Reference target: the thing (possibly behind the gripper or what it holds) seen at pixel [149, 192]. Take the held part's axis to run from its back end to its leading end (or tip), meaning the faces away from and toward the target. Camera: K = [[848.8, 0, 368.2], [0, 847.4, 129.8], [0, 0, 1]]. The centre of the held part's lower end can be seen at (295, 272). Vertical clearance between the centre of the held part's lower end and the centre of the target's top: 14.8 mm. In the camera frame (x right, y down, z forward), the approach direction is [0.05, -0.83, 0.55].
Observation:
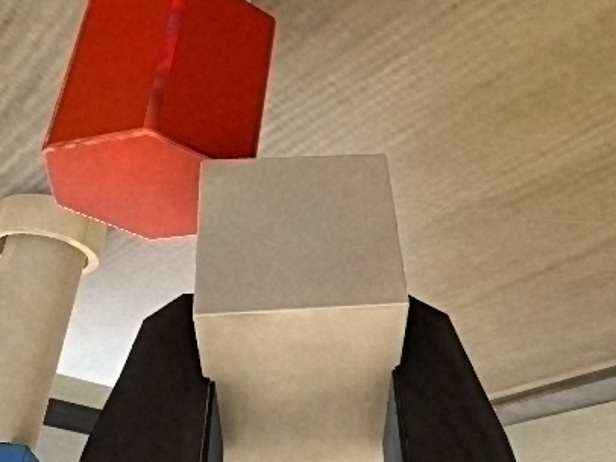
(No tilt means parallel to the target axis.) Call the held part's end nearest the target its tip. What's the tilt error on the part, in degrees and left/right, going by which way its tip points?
6° left
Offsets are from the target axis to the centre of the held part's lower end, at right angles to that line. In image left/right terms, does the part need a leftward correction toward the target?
Yes
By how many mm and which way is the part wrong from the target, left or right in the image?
29.6 mm right
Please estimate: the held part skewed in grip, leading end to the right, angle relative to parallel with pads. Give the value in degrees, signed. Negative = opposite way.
-2
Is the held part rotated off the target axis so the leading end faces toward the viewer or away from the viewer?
away
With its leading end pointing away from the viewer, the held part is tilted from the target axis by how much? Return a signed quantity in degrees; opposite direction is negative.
+13
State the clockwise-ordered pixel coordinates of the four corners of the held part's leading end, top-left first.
(200, 158), (386, 151), (366, 356), (226, 364)
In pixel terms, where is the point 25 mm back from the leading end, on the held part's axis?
(302, 396)
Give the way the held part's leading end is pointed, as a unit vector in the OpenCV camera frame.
[-0.10, -0.70, 0.70]
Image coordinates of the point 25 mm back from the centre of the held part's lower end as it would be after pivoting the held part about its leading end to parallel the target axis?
(280, 408)
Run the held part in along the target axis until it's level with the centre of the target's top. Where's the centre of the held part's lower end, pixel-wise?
(303, 201)
